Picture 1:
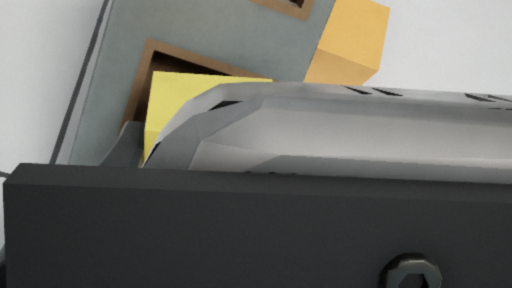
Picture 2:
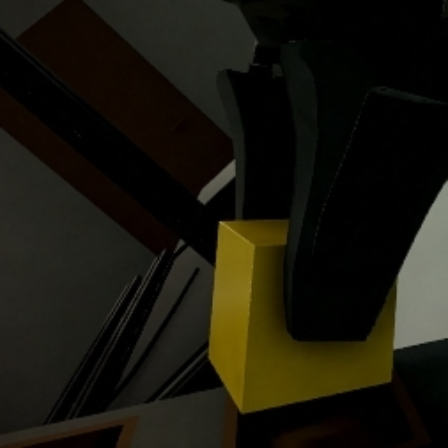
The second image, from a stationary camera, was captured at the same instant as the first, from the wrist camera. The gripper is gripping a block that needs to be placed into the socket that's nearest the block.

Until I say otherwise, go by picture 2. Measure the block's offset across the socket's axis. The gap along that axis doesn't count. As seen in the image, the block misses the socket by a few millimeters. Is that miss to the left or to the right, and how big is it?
To the left, 5.5 mm
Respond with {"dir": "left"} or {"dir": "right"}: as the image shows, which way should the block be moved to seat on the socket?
{"dir": "right"}
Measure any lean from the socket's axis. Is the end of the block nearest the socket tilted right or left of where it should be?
left
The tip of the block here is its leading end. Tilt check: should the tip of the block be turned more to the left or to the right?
right
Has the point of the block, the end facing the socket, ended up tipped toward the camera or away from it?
Toward the camera
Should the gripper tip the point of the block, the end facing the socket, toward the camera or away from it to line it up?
Away from it
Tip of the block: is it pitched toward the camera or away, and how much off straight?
Toward, 3°
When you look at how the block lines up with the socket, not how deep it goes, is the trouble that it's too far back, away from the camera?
Yes
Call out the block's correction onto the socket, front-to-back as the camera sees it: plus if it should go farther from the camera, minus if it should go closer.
-3.4 mm
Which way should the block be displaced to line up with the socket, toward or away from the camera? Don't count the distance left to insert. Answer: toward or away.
toward
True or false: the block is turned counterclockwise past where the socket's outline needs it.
True
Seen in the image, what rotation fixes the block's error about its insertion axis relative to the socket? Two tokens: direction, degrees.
clockwise 14
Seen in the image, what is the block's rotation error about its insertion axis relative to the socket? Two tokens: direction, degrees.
anticlockwise 14
